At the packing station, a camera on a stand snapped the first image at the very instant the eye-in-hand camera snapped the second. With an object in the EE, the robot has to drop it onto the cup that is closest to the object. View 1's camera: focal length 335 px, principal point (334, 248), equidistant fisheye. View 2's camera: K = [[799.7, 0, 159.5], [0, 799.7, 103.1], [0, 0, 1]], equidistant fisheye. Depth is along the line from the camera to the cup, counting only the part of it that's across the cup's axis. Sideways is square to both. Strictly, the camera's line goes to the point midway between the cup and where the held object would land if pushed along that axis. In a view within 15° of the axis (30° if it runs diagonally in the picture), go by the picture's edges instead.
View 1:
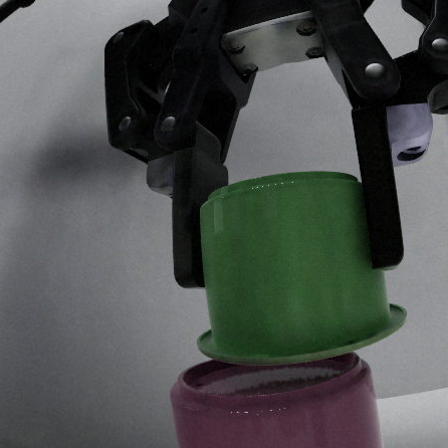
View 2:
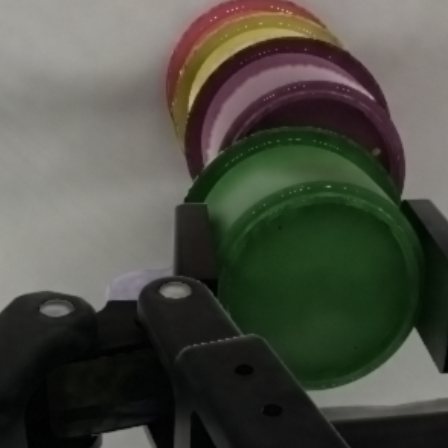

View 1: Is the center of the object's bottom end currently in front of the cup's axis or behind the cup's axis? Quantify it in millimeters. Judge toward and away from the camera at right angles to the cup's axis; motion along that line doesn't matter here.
10.5 mm behind
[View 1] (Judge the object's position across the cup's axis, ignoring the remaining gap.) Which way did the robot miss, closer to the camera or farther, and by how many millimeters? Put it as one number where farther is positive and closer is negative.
+10.5 mm
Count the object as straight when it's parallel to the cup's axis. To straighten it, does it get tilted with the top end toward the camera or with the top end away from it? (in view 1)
Top away
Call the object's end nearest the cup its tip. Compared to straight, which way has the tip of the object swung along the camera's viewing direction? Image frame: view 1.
Away from the camera
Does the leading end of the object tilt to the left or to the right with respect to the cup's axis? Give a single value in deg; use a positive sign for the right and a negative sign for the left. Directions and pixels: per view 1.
+2
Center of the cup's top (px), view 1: (268, 365)
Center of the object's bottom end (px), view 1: (302, 330)
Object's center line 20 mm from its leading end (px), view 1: (291, 255)
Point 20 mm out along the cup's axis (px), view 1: (257, 280)
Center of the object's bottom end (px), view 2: (291, 241)
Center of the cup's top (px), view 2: (313, 181)
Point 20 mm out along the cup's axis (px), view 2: (330, 209)
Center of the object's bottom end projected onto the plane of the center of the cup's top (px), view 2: (288, 232)
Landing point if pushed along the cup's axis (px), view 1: (304, 351)
